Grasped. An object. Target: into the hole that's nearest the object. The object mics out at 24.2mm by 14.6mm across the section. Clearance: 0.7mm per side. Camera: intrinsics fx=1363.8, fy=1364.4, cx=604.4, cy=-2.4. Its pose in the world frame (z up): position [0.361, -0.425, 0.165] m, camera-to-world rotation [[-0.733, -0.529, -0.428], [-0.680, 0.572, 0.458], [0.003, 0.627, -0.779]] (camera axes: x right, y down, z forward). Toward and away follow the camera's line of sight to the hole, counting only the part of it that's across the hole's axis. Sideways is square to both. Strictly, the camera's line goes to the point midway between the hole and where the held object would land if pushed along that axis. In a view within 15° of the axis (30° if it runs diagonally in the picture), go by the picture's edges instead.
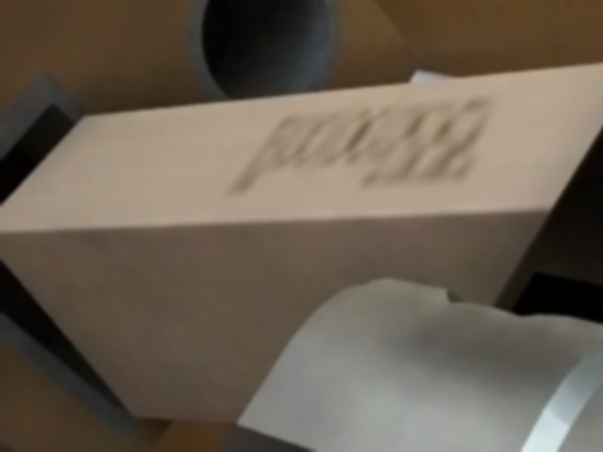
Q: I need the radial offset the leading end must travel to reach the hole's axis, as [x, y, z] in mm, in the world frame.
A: [0.6, -0.2, 0.1]
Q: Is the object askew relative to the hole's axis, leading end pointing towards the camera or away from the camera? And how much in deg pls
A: 5° towards
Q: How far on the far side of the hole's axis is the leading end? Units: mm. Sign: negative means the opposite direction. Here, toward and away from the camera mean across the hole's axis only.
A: 0.6
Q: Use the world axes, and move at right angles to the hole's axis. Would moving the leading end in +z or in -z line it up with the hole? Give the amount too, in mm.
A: 0.1 mm +z
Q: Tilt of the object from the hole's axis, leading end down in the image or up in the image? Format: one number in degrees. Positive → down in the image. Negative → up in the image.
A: 10
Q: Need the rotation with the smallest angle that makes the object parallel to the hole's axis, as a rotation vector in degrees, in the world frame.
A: [-10, 4, 1]
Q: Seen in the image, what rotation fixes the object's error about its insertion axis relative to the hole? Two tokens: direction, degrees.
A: anticlockwise 8
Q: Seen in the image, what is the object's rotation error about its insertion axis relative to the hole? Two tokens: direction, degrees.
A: clockwise 8
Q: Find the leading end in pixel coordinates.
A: (108, 267)
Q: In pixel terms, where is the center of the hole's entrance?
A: (87, 259)
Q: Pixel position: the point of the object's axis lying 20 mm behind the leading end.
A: (271, 264)
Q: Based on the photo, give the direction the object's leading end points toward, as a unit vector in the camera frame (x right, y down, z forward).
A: [-0.86, 0.11, 0.50]
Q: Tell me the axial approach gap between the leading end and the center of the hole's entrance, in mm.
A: 2.7
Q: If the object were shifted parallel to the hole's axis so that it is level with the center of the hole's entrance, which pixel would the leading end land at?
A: (92, 263)
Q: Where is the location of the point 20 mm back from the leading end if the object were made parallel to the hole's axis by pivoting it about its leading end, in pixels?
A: (244, 301)
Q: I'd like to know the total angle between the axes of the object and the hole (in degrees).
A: 11
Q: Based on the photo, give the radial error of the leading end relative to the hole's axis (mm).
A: 0.6
